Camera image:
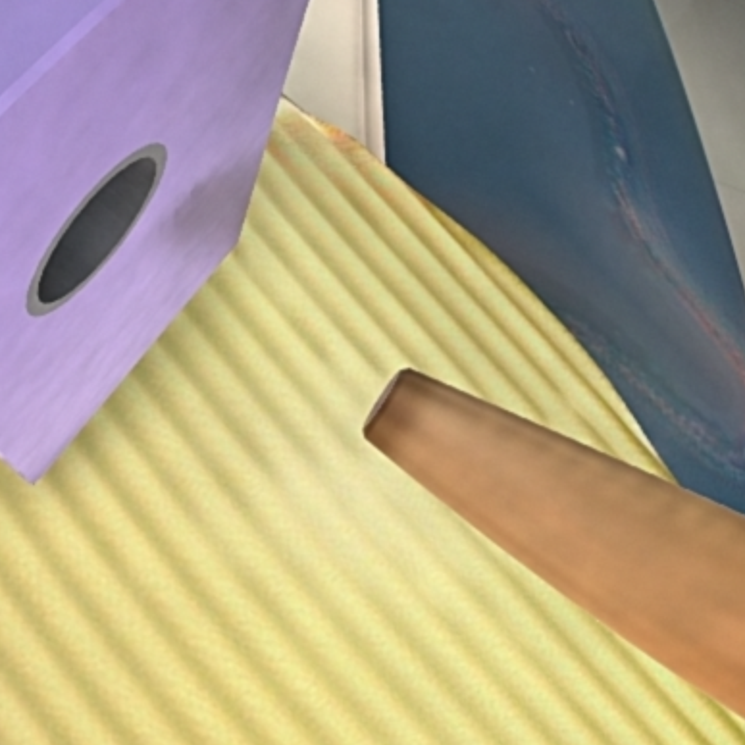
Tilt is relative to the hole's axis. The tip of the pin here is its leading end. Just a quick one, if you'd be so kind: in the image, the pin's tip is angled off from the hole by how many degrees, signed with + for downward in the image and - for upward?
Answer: +4°
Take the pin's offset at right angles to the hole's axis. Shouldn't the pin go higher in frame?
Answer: No
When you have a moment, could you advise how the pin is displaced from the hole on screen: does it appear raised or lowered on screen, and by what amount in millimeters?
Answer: Raised, 4 mm
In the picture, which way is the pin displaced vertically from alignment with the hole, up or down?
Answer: Up
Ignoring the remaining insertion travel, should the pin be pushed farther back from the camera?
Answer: No.
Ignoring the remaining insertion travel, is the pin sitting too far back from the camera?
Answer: Yes.
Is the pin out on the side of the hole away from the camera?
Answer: Yes
